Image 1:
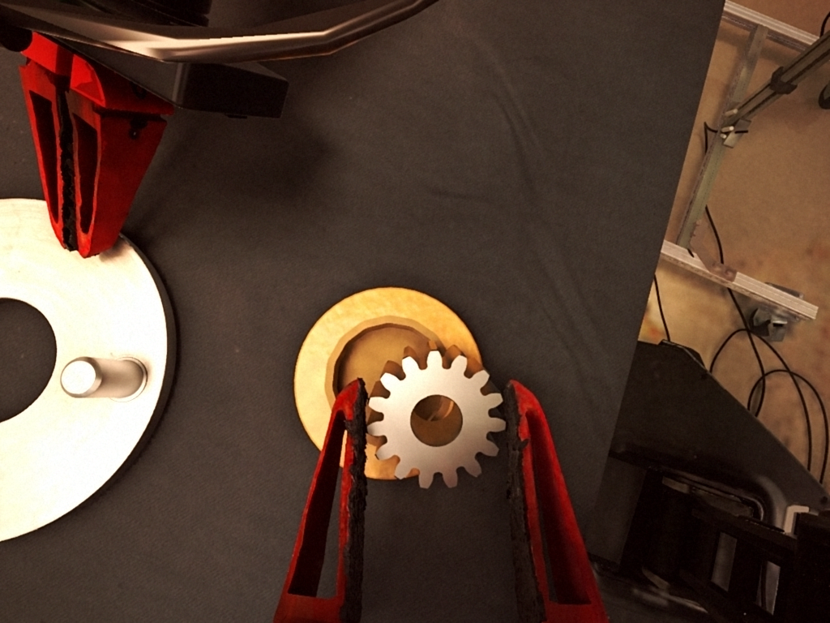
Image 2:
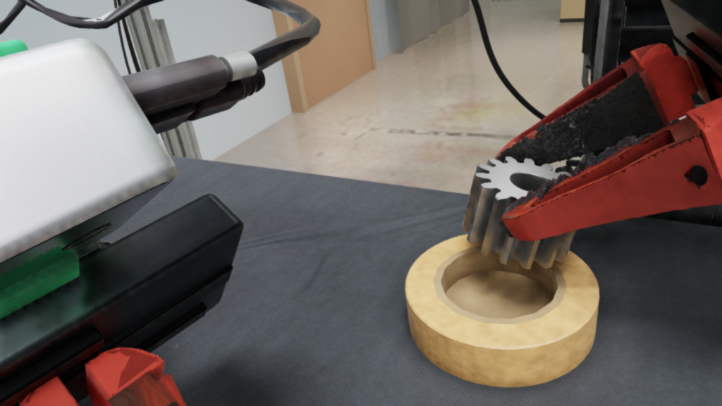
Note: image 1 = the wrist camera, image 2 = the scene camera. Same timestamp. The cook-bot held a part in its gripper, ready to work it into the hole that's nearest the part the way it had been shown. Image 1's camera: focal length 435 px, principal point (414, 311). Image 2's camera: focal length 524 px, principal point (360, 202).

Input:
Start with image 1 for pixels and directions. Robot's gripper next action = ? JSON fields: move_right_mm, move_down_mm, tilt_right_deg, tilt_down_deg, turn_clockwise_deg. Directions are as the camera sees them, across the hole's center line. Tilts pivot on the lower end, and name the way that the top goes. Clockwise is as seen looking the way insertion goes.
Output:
{"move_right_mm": -15.5, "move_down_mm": -7.5, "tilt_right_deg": 1, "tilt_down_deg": -13, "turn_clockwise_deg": 0}
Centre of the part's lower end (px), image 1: (432, 399)
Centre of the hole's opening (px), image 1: (389, 379)
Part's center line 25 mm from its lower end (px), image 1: (436, 420)
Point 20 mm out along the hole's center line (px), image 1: (388, 377)
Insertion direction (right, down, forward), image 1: [-0.03, 0.18, 0.98]
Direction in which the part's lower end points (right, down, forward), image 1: [-0.01, -0.04, 1.00]
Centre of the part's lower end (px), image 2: (514, 236)
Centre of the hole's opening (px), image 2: (497, 280)
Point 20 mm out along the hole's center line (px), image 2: (497, 237)
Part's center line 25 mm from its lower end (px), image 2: (530, 182)
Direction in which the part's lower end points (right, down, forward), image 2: [-0.09, 0.84, 0.53]
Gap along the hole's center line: 10.1 mm
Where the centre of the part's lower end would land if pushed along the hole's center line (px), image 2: (514, 256)
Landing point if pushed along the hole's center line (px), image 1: (430, 399)
